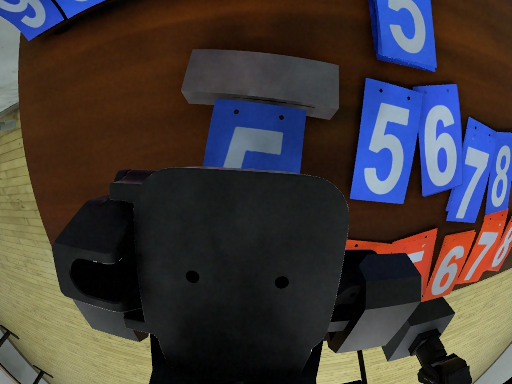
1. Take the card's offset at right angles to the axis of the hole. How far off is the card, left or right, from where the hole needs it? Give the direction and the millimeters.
8 mm left
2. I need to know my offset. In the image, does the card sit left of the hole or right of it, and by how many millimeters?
Left of it, 8 mm
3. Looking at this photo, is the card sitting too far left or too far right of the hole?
It's sitting too far left.
